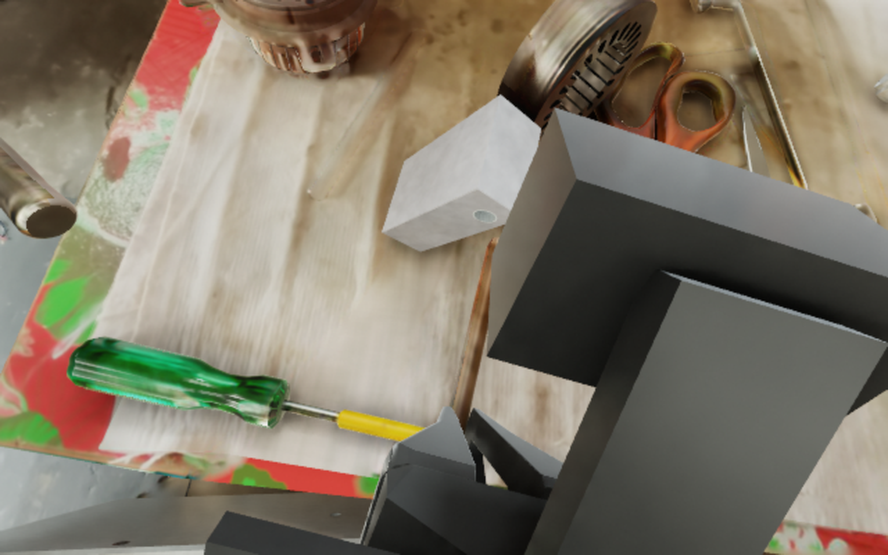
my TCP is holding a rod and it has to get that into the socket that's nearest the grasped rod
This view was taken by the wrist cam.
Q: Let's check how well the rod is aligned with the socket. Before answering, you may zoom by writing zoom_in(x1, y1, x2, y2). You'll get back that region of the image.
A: zoom_in(410, 180, 550, 320)
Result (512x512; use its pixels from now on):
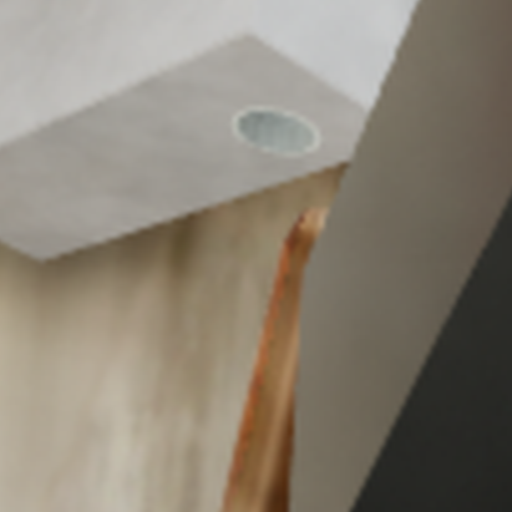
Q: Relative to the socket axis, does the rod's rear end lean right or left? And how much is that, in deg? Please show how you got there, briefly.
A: Leading end at (322, 219)
30 mm back along its center line: (273, 437)
If it were straight, that would be at (275, 438)
The difference has a component of 2.1 px left
At about 8.21 px/mm, that's 2.1 / 8.21 = 0.3 mm
Its rear end leans asin(0.3 / 30) = 1° that way, so its leading end points right
So: Left, 1°
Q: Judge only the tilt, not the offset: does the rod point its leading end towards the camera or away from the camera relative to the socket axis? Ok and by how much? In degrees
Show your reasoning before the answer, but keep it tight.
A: If it were straight, the rod would be seen about 65° from end-on
It's seen about 65° from end-on
Its rear end leans 65 - 65 = 0°
So: 0°
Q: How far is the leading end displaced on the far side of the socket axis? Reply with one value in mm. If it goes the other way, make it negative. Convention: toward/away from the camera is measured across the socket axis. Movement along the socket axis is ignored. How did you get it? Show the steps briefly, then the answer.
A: Leading end at (322, 219), socket at (275, 132)
Gap along the axis ≈ 9.9 mm
Pushed straight in, it lands at (337, 152)
Its miss has a component of 6.9 px away from the camera
Scale that way ≈ 3.59 px/mm
Offset = 6.9 / 3.59 = 1.9 mm
So: 1.9
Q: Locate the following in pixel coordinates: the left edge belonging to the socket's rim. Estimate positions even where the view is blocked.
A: (235, 123)
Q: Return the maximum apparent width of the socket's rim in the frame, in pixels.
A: 83 px
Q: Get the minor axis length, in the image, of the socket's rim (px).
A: 39 px
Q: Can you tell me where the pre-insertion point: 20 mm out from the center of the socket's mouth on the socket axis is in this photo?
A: (243, 270)
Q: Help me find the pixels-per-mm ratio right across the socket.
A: 7.7
